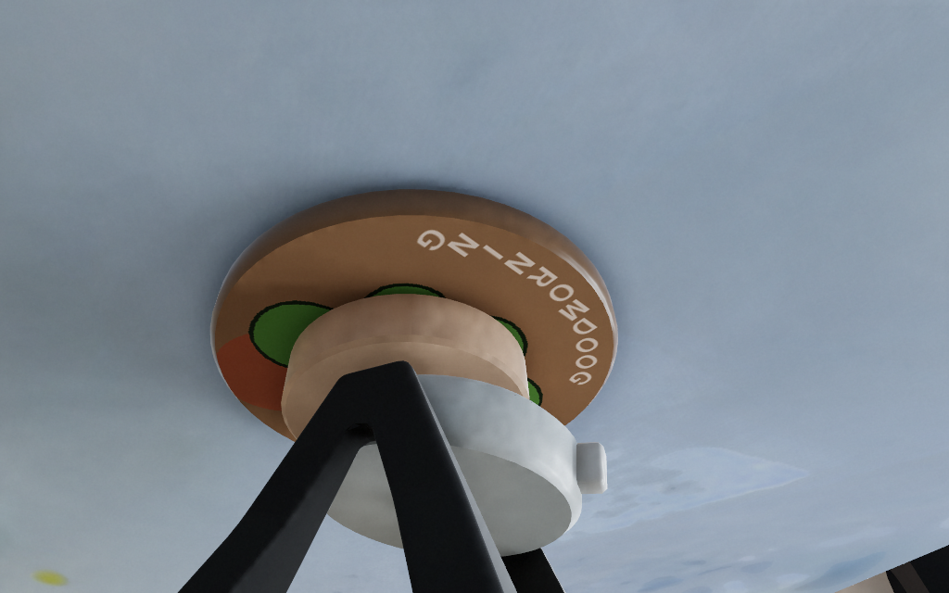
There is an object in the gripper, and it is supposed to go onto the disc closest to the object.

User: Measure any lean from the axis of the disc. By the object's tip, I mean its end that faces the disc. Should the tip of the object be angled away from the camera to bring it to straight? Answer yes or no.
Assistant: yes
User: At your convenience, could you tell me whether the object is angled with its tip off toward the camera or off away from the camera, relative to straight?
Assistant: Toward
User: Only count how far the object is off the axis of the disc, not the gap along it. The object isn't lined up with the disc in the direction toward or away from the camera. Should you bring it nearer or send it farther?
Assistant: Farther
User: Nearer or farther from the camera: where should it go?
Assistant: farther
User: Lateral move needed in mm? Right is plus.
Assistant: -9.4 mm
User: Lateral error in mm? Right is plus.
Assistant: 9.4 mm
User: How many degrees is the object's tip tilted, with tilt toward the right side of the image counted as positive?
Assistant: 8°
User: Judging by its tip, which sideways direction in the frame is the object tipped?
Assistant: Right
